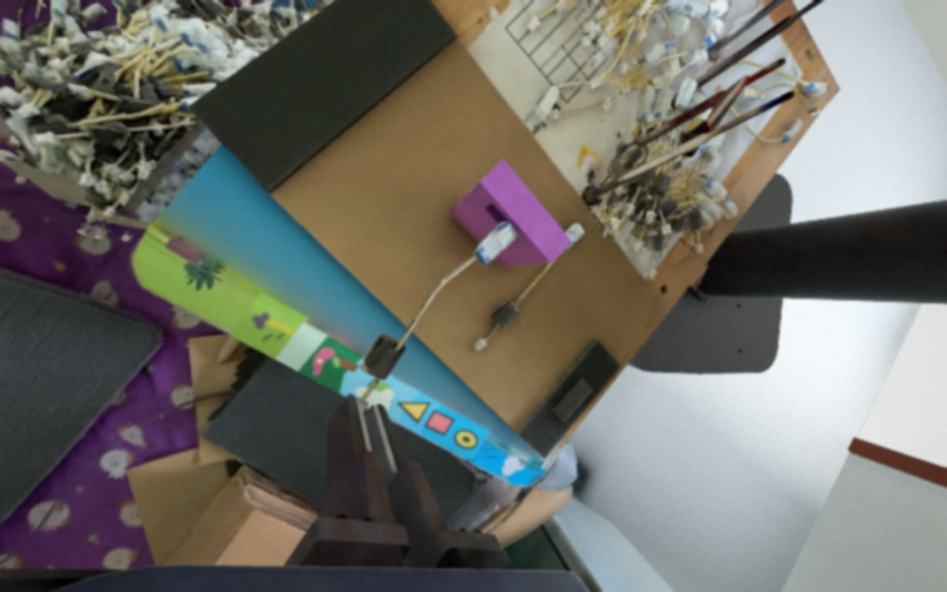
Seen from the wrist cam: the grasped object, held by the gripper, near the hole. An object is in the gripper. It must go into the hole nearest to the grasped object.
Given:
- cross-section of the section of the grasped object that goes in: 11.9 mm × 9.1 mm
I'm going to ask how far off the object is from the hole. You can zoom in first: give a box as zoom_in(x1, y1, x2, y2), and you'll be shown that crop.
zoom_in(440, 130, 590, 280)
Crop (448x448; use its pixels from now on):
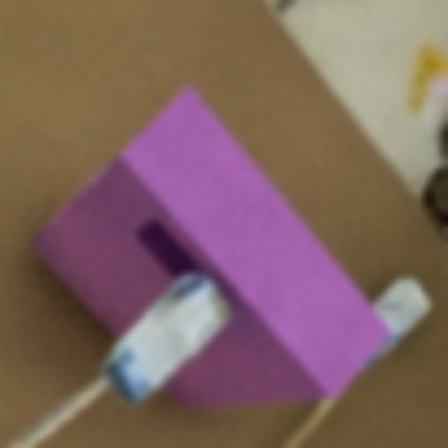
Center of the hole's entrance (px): (171, 256)
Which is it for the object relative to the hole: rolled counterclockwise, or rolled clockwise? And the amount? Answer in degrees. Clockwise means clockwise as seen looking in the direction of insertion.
Can't tell exactly from this view: probably between 31° clockwise and 6° counterclockwise. I'd look again from closer, or from another side.
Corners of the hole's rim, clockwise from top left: (132, 232), (156, 216), (212, 281), (185, 292)
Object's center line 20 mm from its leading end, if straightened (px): (146, 360)
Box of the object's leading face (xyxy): [182, 270, 235, 313]
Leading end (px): (208, 292)
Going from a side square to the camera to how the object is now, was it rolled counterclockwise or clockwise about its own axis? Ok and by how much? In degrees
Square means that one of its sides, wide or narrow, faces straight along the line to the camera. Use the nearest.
Hard to tell from this view: probably between 45° clockwise and 9° clockwise. A closer look or another angle would help.
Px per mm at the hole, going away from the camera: 1.9
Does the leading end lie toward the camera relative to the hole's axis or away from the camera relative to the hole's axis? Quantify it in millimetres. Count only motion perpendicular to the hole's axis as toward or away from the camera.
Unclear from this view: somewhere between 7.0 mm toward and 3.0 mm away. I'd look again from closer, or from another side.
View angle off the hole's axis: 67°
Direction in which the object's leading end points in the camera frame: [0.66, -0.74, 0.16]
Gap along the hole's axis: 2.0 mm
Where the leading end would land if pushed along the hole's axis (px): (214, 286)
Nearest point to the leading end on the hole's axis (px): (165, 263)
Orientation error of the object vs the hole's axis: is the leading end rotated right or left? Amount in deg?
0°
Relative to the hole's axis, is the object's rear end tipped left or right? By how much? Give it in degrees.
0°
